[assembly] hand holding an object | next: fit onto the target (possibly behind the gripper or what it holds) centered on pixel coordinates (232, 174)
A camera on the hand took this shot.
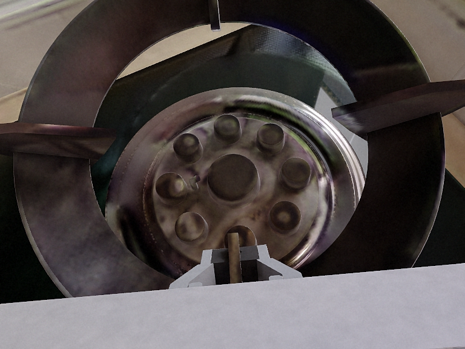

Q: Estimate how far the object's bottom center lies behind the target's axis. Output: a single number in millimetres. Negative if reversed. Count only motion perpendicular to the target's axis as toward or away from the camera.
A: -0.3
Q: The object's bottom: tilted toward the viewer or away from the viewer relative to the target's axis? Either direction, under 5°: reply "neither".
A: away
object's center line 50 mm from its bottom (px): [223, 126]
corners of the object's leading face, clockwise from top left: [216, 14], [390, 137], [243, 326], [69, 167]
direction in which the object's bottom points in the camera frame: [0.04, 0.22, 0.98]
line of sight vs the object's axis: 16.8°
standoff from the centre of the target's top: 36.2 mm
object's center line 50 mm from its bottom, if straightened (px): [221, 107]
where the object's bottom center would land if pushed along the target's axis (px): [231, 174]
